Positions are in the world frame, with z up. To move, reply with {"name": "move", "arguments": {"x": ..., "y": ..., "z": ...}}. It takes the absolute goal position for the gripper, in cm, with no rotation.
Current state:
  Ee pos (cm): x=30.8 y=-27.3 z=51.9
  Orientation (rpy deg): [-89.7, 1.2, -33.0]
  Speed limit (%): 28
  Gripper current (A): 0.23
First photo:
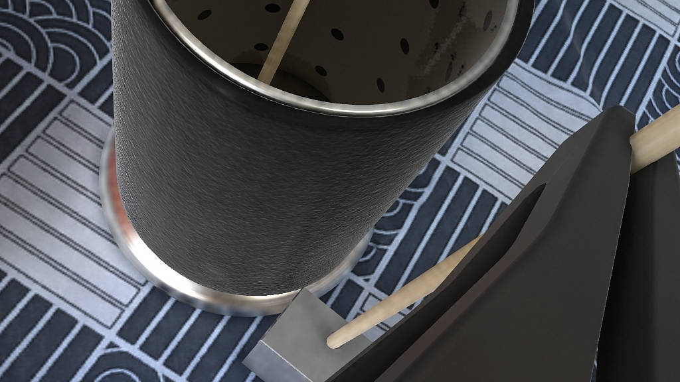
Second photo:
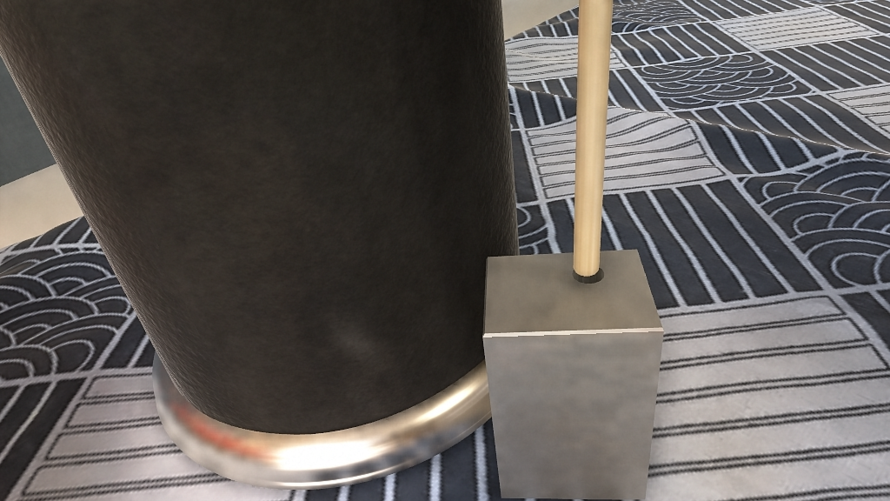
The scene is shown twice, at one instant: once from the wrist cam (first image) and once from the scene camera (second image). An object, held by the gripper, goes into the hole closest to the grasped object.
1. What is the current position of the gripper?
x=30.8 y=-27.3 z=51.9
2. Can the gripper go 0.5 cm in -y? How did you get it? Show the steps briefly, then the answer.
Now at x=30.8 y=-27.3 z=51.9
Move by x=0.0 y=-0.5 z=0.0
x: 30.8 + 0.0 = 30.8
y: -27.3 - 0.5 = -27.8
z: 51.9 + 0.0 = 51.9
Answer: {"name": "move", "arguments": {"x": 30.8, "y": -27.8, "z": 51.9}}
